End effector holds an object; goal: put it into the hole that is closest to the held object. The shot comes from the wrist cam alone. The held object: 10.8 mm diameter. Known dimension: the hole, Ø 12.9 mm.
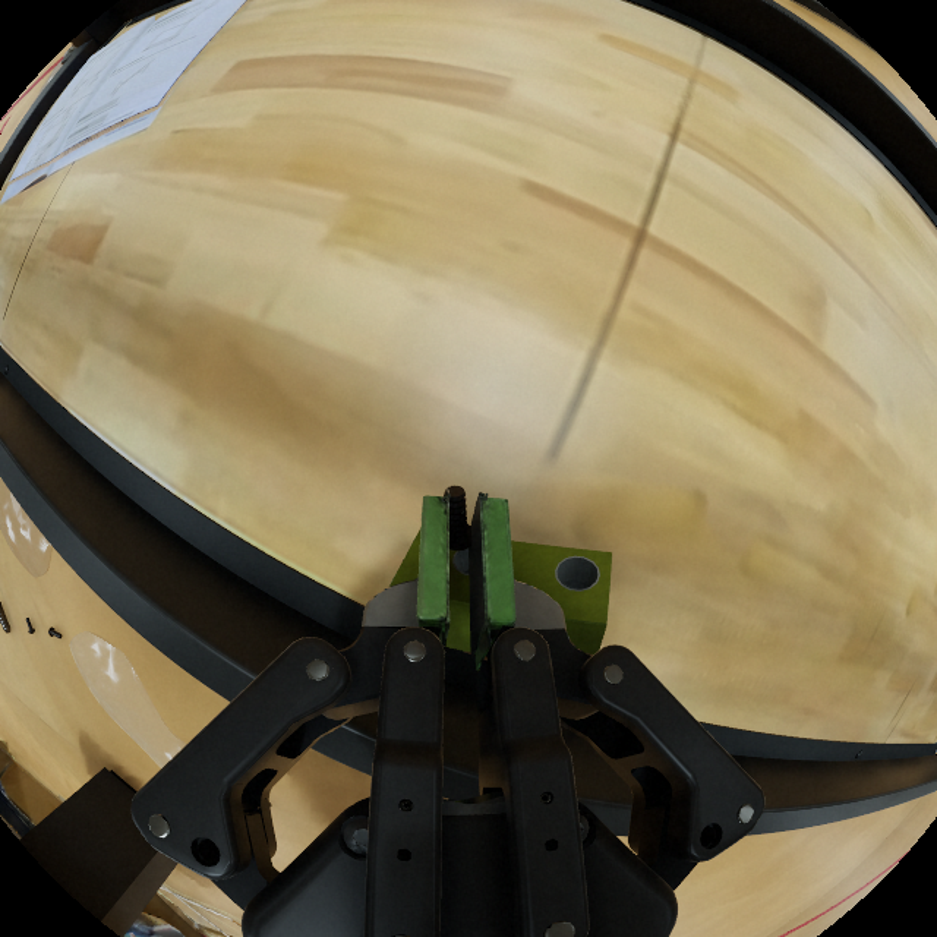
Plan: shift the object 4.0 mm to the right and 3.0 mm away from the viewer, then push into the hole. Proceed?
No. Swing the object's rear end 4 deg to the left, pivoting on its leading end. Then make that move, and push it straight in.

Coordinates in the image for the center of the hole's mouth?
(474, 558)

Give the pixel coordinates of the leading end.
(458, 543)

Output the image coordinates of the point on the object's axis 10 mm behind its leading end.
(456, 517)

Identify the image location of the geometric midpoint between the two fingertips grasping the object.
(459, 519)

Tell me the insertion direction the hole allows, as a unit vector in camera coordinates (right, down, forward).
[0.11, 0.81, 0.58]

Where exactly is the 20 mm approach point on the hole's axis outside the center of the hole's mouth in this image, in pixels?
(467, 513)

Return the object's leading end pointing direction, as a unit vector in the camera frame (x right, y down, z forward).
[0.03, 0.82, 0.57]

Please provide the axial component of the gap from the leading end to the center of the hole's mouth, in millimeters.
11.5

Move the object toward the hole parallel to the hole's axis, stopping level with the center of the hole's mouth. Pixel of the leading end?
(462, 568)

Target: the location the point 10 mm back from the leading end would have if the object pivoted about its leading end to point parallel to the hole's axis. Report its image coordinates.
(453, 518)
